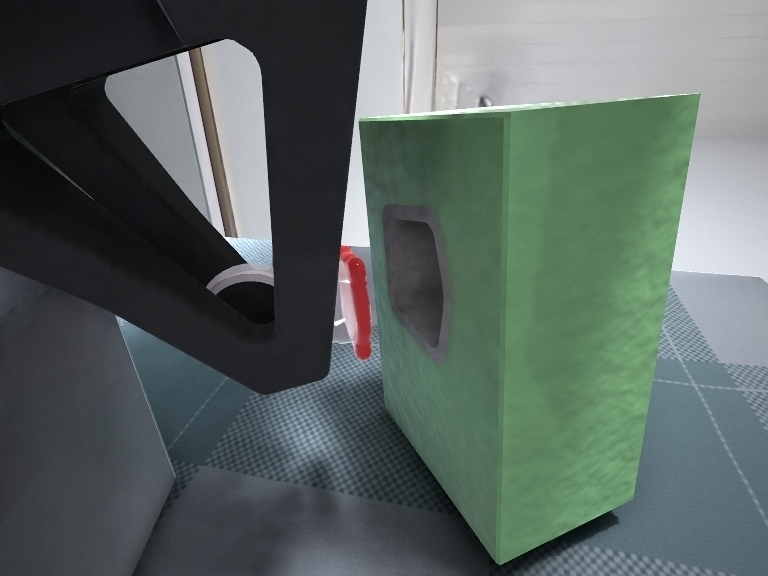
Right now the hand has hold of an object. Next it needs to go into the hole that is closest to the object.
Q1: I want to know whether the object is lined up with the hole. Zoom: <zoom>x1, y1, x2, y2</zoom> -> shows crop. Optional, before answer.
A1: <zoom>170, 90, 530, 450</zoom>
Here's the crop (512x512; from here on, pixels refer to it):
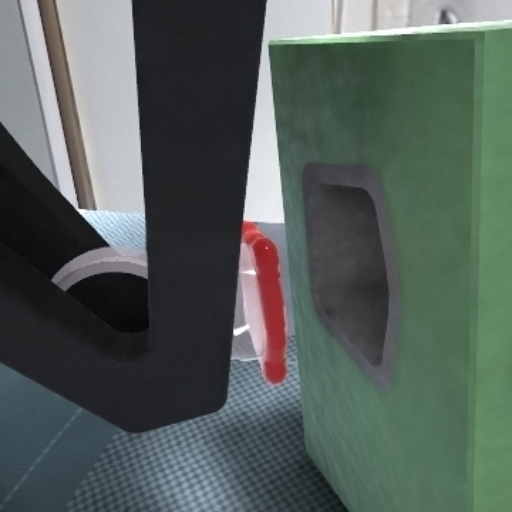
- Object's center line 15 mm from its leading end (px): [169, 312]
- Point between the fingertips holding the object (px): [172, 375]
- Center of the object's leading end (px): [273, 296]
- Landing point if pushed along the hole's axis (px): [351, 278]

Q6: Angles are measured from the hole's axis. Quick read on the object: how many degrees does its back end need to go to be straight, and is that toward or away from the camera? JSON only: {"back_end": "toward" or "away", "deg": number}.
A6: {"back_end": "toward", "deg": 7}

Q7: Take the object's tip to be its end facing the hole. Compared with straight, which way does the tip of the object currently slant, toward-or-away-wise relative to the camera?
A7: Toward the camera

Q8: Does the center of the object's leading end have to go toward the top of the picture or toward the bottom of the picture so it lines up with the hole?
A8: Up

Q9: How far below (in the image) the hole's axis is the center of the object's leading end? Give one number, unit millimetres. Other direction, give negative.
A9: 1.7
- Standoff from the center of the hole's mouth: 12.6 mm
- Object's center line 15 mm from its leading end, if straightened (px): [171, 319]
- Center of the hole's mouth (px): [347, 267]

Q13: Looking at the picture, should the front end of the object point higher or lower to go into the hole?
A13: higher

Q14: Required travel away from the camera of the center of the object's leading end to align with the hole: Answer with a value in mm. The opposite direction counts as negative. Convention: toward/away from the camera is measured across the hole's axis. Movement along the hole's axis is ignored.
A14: 0.8
